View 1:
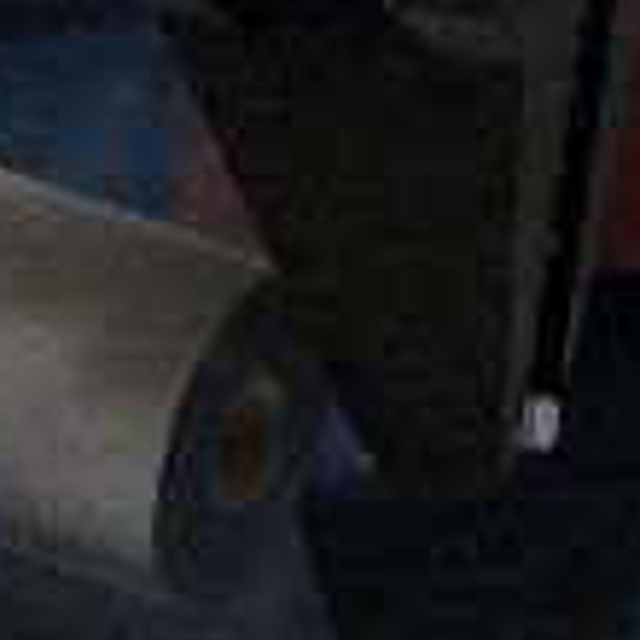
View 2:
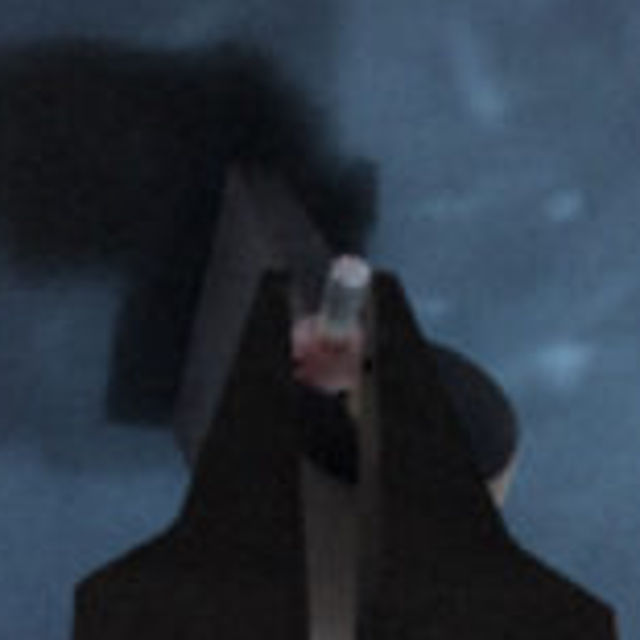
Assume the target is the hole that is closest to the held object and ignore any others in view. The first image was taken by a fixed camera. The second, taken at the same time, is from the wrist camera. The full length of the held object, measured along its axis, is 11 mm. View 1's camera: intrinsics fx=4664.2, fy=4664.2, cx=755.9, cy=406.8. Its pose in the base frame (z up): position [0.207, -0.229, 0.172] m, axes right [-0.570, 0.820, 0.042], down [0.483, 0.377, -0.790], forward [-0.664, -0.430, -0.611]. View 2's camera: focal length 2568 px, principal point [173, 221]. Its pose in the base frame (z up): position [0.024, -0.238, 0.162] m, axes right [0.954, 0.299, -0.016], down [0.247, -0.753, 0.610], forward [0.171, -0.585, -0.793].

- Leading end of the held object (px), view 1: [355, 406]
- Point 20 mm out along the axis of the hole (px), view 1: [613, 569]
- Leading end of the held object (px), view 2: [326, 366]
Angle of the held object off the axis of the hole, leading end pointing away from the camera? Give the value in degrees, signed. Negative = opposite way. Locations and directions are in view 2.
14
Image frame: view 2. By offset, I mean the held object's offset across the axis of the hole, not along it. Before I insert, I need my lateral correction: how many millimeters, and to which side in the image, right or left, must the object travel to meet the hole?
5.3 mm, right
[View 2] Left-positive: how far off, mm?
5.3 mm
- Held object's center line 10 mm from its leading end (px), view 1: [535, 422]
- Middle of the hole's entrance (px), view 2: [395, 411]
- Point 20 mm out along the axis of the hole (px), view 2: [458, 180]
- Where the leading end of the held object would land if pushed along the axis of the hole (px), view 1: [303, 388]
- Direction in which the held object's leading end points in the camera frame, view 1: [-0.90, -0.08, 0.42]
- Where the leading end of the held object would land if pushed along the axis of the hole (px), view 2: [318, 398]
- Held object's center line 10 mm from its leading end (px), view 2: [348, 277]
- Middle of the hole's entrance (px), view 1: [247, 441]
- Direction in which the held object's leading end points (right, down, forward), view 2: [-0.10, 0.62, 0.78]
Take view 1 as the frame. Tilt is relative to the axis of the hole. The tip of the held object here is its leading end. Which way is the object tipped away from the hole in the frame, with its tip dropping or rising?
dropping
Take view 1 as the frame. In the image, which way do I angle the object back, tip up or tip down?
Tip up
